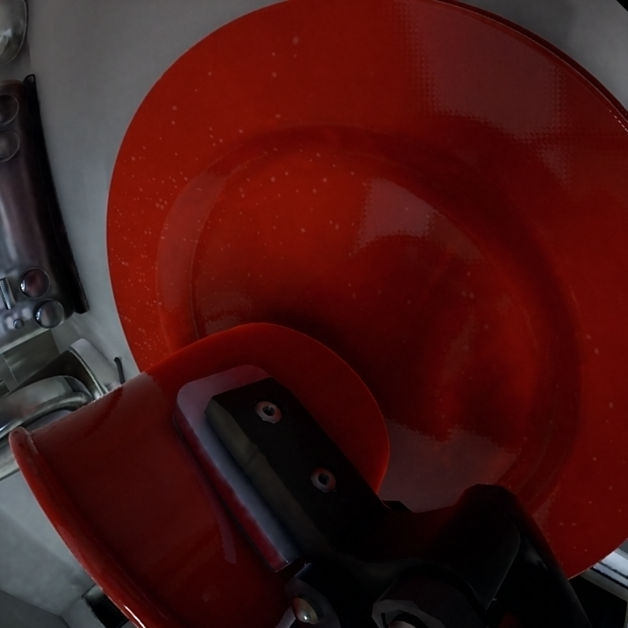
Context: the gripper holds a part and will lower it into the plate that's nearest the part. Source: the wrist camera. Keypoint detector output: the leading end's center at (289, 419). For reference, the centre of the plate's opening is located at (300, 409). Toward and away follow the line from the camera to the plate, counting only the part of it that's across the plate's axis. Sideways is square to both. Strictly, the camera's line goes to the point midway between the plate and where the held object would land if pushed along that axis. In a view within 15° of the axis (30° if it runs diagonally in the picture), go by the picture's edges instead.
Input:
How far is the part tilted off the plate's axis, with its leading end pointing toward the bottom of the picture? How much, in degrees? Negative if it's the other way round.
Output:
+1

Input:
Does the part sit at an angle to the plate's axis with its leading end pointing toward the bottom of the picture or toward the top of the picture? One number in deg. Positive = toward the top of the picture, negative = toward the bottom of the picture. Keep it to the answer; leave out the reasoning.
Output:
-1

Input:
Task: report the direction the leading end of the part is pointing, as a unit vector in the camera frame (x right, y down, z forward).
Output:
[0.61, -0.44, 0.66]

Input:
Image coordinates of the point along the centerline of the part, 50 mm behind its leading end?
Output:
(191, 510)

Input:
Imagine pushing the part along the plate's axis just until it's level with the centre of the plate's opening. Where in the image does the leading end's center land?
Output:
(299, 410)

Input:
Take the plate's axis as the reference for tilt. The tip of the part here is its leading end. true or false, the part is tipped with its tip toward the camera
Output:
false

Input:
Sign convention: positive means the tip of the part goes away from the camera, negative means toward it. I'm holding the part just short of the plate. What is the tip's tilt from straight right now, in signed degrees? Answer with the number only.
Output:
5

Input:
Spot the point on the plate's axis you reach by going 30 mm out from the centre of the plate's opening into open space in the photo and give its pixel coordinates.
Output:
(247, 461)
